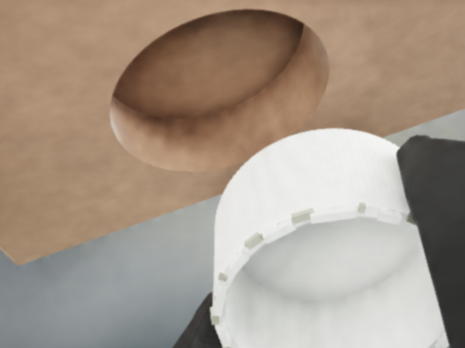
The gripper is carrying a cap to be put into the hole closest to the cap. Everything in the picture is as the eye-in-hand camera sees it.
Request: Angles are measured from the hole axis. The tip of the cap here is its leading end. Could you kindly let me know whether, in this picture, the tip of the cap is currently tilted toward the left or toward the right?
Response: The tip is tilted toward the right.
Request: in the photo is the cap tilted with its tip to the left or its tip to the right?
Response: right
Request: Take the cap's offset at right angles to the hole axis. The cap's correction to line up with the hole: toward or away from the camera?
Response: Toward
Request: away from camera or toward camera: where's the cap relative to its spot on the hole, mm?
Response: away from camera, 9.4 mm
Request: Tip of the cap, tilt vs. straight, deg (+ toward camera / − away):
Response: -23°
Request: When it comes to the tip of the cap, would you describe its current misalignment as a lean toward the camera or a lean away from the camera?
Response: Away
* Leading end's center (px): [324, 218]
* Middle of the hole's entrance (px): [222, 99]
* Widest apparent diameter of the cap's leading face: 218 px
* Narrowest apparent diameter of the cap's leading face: 170 px
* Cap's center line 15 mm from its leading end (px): [338, 293]
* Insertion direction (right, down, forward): [-0.29, -0.82, 0.49]
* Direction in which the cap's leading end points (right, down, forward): [-0.04, -0.63, 0.78]
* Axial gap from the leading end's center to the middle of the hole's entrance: 18.0 mm
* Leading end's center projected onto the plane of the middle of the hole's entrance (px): [283, 120]
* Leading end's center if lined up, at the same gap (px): [261, 204]
